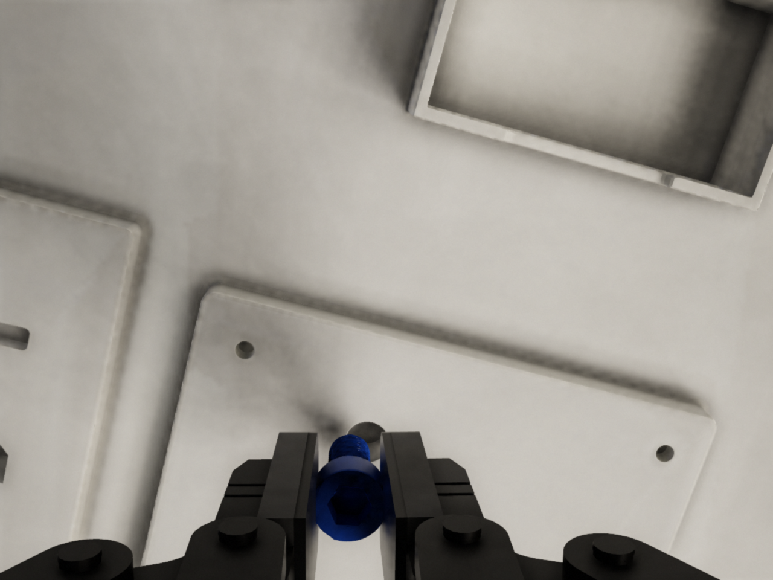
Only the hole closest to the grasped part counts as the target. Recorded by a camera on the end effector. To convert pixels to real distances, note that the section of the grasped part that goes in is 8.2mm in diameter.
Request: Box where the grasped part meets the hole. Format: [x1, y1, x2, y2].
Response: [270, 360, 460, 550]
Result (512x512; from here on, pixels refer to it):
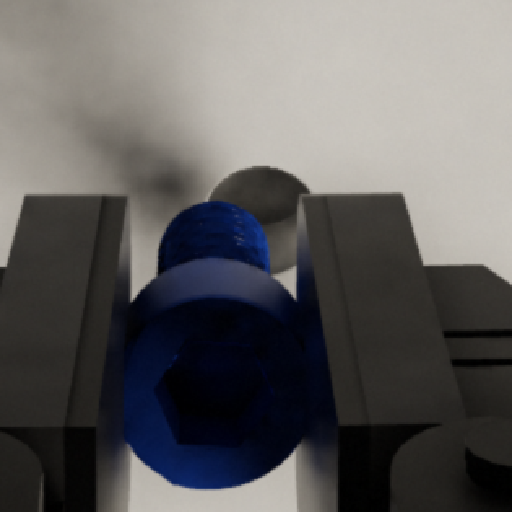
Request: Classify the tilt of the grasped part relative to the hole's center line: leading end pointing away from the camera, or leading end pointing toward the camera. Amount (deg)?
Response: Away, 7°
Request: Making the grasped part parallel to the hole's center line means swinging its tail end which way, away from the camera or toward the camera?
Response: Away
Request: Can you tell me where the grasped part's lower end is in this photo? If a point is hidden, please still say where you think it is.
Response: (213, 253)
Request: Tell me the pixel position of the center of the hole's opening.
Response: (260, 222)
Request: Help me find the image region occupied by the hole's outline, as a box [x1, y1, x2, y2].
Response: [202, 168, 318, 274]
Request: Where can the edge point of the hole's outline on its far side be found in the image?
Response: (260, 275)
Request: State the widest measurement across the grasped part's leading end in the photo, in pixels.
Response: 111 px
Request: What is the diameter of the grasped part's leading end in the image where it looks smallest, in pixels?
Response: 105 px
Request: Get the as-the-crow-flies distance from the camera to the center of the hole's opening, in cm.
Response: 18.3 cm
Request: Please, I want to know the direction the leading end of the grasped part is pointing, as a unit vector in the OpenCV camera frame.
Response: [-0.04, -0.13, 0.99]
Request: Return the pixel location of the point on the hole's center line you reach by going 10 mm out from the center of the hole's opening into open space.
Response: (261, 279)
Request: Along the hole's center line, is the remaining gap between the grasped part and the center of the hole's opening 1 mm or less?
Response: No
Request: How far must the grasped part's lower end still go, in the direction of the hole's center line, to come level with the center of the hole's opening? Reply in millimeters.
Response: 5.6 mm
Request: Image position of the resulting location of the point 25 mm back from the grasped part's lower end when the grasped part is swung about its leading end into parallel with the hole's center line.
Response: (207, 420)
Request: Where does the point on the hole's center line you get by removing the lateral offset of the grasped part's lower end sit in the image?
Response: (261, 253)
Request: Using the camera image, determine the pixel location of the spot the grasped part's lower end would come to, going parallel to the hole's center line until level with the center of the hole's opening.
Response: (214, 222)
